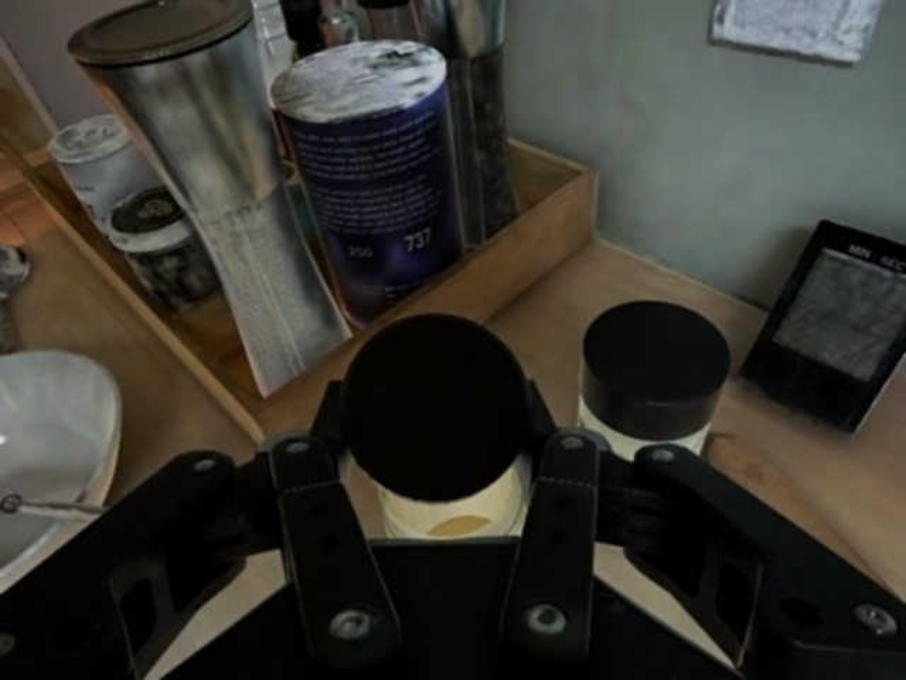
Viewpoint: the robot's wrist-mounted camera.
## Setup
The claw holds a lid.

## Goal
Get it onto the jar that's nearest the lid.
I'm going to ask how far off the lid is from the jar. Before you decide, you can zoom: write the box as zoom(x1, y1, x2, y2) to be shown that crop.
zoom(230, 210, 590, 570)
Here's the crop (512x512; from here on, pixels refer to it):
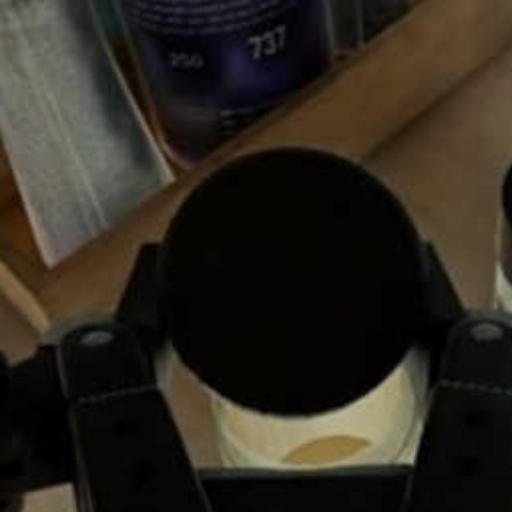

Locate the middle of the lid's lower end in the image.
[290, 286]

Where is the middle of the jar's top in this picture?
[310, 376]

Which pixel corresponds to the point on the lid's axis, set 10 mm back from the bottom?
[293, 275]

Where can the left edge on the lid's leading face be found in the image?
[161, 312]

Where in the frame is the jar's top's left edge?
[209, 399]

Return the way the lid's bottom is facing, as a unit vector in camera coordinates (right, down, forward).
[-0.08, 0.30, 0.95]

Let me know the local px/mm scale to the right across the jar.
4.5

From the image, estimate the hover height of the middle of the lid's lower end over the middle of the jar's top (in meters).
0.0333 m

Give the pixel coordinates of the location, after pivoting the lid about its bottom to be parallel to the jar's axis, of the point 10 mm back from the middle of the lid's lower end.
[284, 253]

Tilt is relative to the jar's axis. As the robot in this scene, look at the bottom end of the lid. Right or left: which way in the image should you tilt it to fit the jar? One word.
right

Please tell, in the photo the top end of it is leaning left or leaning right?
right

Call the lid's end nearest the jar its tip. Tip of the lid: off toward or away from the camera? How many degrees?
Away, 28°
